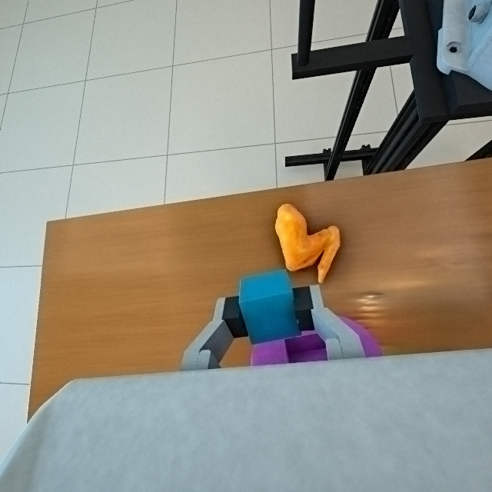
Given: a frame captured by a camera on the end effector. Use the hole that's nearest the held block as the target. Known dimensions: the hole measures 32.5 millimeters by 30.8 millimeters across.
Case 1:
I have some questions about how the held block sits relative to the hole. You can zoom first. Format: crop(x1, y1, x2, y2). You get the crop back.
crop(210, 270, 390, 450)
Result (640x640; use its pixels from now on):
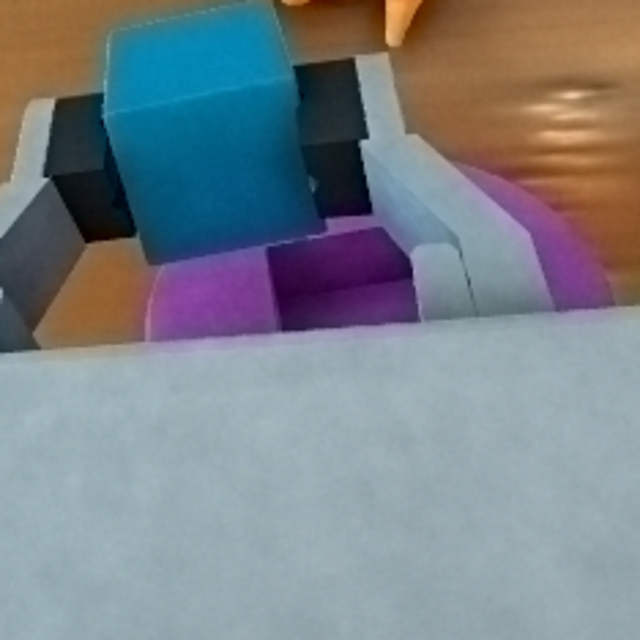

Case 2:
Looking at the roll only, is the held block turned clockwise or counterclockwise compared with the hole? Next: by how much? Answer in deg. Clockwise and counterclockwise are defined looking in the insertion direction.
counterclockwise, 1 deg

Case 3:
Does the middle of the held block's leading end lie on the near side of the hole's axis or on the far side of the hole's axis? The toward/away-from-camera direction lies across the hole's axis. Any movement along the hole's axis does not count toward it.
near side

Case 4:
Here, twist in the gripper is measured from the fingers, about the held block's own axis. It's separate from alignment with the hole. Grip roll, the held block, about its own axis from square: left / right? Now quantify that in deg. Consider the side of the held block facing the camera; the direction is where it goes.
right, 7 deg

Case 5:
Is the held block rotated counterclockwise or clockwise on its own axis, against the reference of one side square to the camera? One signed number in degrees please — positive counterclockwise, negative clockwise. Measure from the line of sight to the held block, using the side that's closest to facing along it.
-4
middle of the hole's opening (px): (362, 291)
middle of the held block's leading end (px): (229, 197)
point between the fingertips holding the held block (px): (211, 95)
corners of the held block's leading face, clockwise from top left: (146, 165), (300, 134), (329, 235), (147, 270)
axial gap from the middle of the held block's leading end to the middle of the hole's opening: 27 mm
